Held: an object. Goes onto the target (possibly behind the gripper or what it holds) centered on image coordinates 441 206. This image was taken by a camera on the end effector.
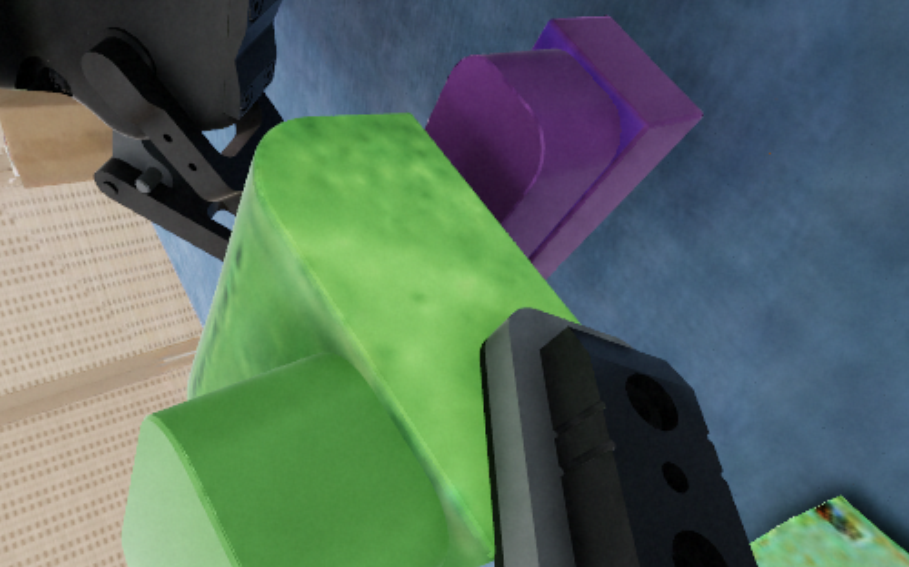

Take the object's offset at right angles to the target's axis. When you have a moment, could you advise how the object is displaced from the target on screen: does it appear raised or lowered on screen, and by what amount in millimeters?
Lowered, 28.0 mm

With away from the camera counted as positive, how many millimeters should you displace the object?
4.7 mm

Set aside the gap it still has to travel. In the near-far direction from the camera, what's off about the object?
It's too near the camera.

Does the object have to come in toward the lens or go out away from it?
out

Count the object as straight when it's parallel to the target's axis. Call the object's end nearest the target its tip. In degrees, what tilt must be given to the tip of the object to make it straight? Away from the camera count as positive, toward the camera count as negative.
-9°
